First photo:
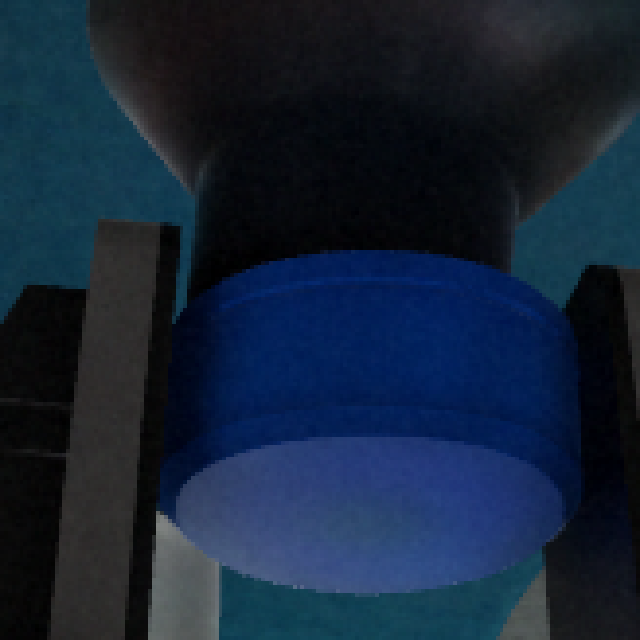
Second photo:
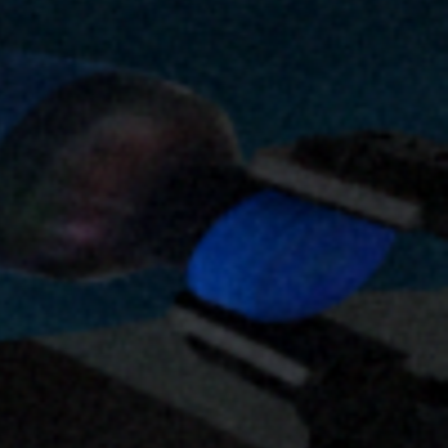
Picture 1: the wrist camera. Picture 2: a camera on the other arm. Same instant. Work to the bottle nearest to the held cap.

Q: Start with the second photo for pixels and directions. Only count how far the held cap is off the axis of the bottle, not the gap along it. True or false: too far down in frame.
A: True

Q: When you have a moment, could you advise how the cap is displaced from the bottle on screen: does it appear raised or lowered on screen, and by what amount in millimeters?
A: Lowered, 1.2 mm

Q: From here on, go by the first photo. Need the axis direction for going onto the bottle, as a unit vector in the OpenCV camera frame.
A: [0.06, -0.83, 0.55]

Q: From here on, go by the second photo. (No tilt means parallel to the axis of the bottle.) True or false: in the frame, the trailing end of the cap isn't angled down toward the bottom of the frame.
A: False

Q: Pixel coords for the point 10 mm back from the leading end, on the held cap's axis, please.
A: (304, 257)

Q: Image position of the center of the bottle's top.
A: (243, 229)

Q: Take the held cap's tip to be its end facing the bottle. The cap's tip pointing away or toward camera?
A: toward

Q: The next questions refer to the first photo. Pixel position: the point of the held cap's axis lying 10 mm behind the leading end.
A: (372, 467)

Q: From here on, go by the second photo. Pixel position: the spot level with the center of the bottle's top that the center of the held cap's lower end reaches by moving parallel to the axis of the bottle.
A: (249, 236)

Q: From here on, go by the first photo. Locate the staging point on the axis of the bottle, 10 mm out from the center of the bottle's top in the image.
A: (334, 440)

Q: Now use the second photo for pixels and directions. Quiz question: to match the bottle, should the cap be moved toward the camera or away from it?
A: Toward it

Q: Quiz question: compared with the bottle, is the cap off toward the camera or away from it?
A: Away from it

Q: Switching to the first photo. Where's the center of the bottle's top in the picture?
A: (343, 337)

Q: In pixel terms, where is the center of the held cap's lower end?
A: (370, 360)

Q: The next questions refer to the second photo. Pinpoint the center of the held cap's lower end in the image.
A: (262, 241)

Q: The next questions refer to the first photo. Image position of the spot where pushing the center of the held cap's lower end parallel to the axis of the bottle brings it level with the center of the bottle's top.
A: (373, 327)

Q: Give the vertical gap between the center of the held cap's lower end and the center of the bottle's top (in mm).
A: 3.3 mm

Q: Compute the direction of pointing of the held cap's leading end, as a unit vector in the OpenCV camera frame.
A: [-0.02, -0.83, 0.56]

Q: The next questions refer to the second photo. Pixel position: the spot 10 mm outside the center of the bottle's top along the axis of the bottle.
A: (286, 242)

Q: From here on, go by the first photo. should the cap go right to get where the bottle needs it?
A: no

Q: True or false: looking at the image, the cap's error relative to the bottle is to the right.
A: True
